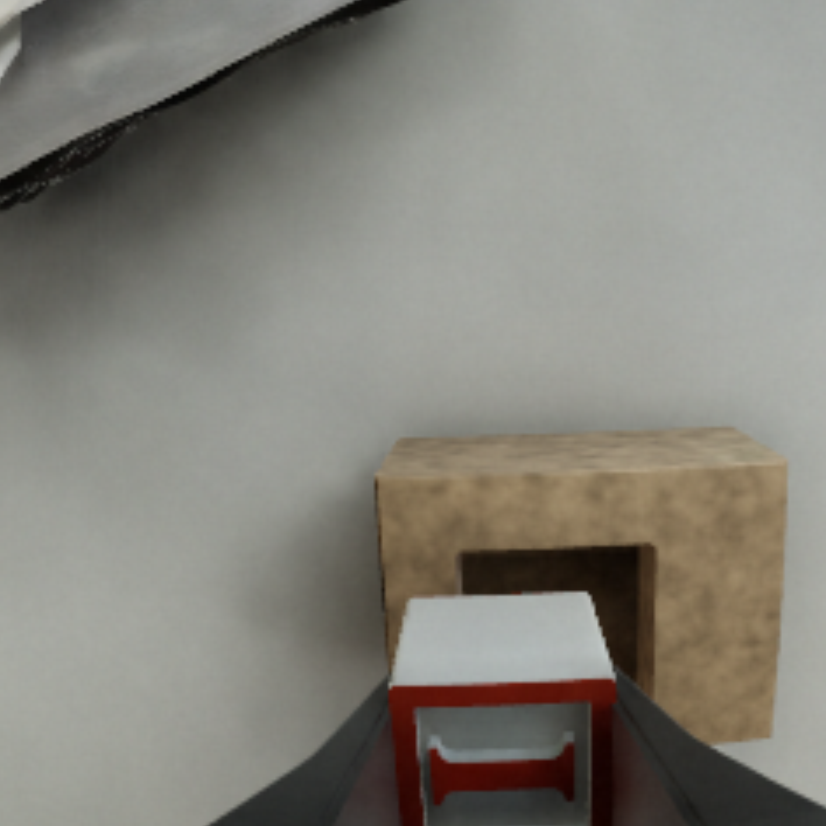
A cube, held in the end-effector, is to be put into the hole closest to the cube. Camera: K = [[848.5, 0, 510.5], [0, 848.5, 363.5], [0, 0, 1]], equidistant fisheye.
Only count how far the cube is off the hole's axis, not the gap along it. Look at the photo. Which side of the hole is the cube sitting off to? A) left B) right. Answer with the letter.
A
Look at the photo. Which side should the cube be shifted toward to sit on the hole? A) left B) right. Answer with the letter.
B
